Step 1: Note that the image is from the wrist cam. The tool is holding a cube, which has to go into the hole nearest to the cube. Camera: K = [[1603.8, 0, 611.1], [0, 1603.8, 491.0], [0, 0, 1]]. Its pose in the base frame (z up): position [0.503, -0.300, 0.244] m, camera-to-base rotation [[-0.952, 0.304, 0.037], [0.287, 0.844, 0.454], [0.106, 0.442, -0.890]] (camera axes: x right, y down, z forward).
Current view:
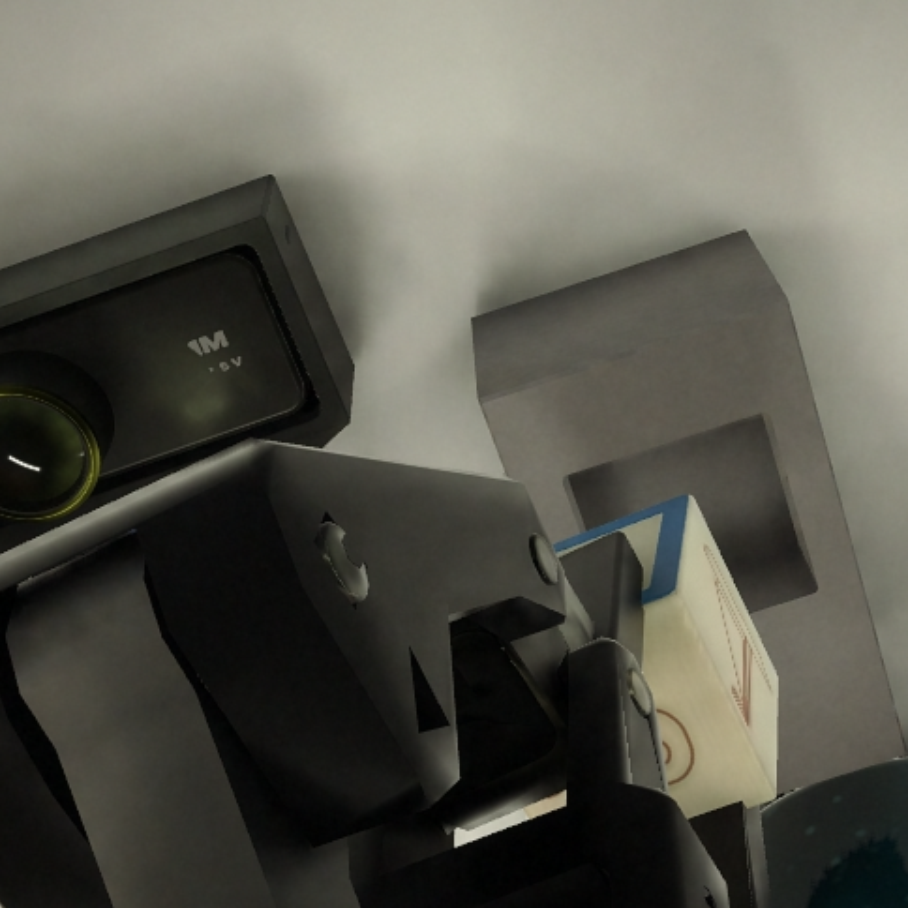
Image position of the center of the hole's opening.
(693, 536)
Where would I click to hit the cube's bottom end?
(635, 622)
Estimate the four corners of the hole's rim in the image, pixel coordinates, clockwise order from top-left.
(560, 477), (769, 410), (819, 591), (622, 653)
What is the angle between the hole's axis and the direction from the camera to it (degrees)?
29.4 degrees
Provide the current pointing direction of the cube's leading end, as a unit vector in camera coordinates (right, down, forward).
[0.10, -0.39, 0.92]
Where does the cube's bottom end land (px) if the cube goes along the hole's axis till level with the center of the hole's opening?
(614, 529)
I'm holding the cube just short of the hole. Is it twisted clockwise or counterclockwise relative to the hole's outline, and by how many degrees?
Counterclockwise, 7.9 degrees.
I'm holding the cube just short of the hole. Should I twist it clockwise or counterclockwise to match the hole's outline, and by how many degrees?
Clockwise, 7.9 degrees.
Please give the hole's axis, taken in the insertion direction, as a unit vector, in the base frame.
[0.00, 0.00, -1.00]
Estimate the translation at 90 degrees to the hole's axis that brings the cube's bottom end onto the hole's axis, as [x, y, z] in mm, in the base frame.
[-10.9, 5.1, 0.0]
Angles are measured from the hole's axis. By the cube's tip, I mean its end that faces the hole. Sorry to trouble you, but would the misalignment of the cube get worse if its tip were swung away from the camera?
Yes
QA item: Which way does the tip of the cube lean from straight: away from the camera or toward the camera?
The tip leans 6.5° away from the camera.
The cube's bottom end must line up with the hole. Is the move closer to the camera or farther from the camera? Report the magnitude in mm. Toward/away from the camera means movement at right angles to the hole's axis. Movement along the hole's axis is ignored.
farther, 5 mm
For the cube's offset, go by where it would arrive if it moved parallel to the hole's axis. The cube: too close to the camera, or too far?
Too close
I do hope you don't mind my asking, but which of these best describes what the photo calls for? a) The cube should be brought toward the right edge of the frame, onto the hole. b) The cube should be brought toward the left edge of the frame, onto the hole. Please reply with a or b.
a
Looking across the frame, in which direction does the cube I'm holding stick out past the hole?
To the left.
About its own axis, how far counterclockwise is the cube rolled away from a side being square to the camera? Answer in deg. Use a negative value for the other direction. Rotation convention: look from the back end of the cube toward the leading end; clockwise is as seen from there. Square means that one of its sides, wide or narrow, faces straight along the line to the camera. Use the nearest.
33.8
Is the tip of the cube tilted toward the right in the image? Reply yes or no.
yes
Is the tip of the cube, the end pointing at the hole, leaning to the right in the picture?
Yes
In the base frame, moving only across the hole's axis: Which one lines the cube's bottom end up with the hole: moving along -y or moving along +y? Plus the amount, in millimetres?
+y, 5 mm
